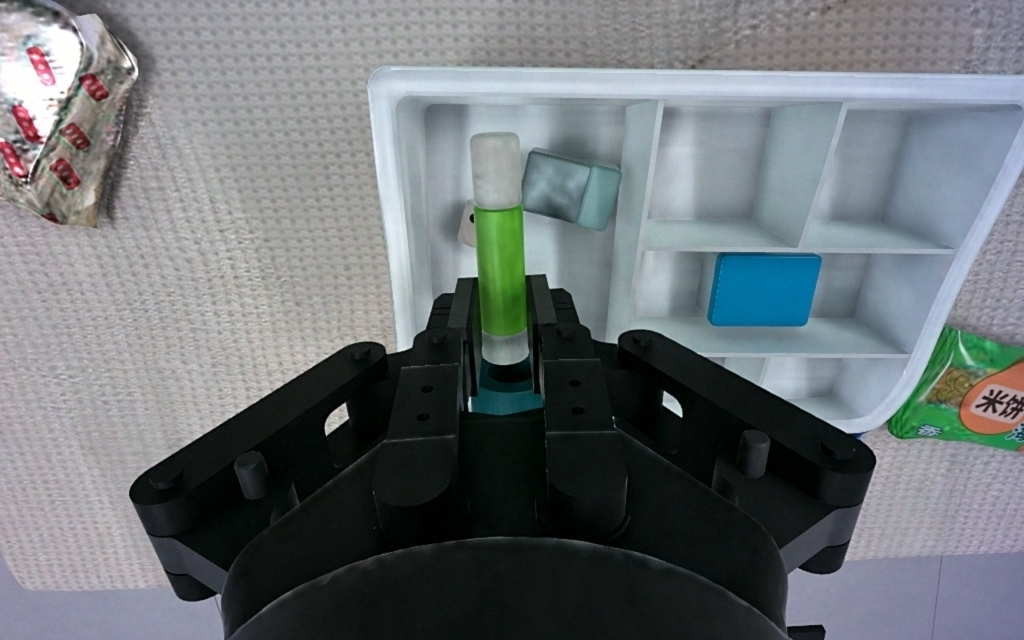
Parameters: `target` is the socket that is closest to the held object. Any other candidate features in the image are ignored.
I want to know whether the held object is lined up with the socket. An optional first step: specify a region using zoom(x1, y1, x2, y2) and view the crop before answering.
zoom(370, 160, 680, 470)
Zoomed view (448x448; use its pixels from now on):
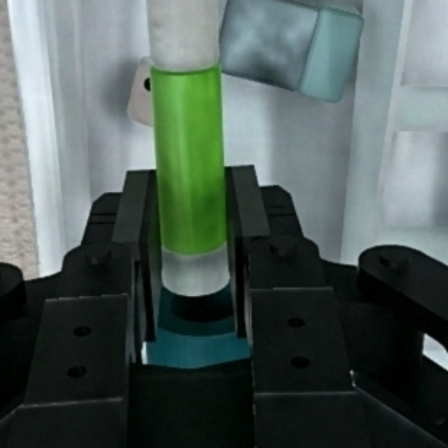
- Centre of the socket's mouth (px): x=205, y=304
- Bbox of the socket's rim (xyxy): [169, 288, 240, 322]
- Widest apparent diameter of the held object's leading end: 67 px
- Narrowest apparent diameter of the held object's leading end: 31 px
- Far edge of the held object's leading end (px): x=195, y=266
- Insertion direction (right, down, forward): [0.04, 0.92, 0.40]
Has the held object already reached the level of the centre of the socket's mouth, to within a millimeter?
No
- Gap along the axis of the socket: 8.4 mm
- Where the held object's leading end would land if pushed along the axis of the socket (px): x=197, y=313
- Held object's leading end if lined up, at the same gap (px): x=203, y=273
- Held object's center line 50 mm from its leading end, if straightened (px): x=185, y=64
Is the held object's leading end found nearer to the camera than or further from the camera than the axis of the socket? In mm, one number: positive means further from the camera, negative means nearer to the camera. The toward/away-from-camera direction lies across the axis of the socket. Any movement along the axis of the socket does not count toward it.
-4.0
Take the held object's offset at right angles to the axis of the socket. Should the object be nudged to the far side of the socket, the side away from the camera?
Yes
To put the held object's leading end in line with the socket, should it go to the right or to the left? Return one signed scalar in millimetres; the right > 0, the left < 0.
1.9
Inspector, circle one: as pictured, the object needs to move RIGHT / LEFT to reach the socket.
Right
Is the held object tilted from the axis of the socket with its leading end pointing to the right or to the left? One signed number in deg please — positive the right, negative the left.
0
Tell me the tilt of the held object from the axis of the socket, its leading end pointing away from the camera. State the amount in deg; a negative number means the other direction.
0
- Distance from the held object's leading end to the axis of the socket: 4.4 mm
